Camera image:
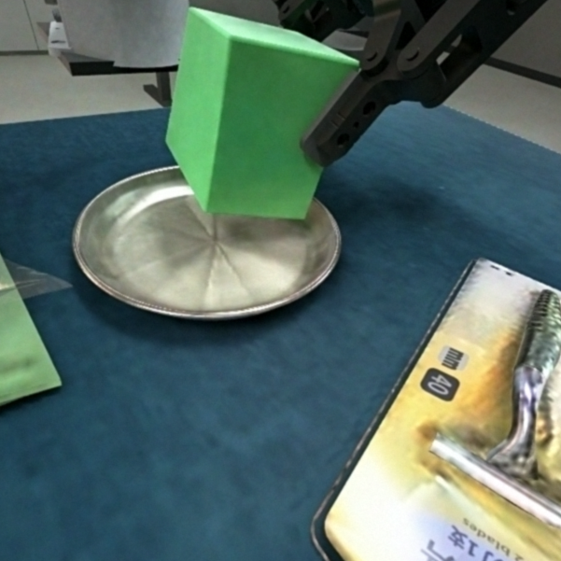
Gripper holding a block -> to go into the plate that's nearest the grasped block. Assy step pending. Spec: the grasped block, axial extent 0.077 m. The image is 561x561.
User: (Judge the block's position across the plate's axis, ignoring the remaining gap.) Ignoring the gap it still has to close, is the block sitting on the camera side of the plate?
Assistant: No
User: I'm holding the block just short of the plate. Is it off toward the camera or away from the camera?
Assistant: It's off away from the camera.
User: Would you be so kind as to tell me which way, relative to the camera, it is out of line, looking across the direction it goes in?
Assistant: Away from the camera
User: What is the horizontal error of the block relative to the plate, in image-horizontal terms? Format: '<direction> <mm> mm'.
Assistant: right 11 mm
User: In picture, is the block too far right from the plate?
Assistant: Yes
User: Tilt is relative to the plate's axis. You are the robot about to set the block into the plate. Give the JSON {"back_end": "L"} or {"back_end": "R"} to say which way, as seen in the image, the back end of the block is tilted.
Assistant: {"back_end": "R"}
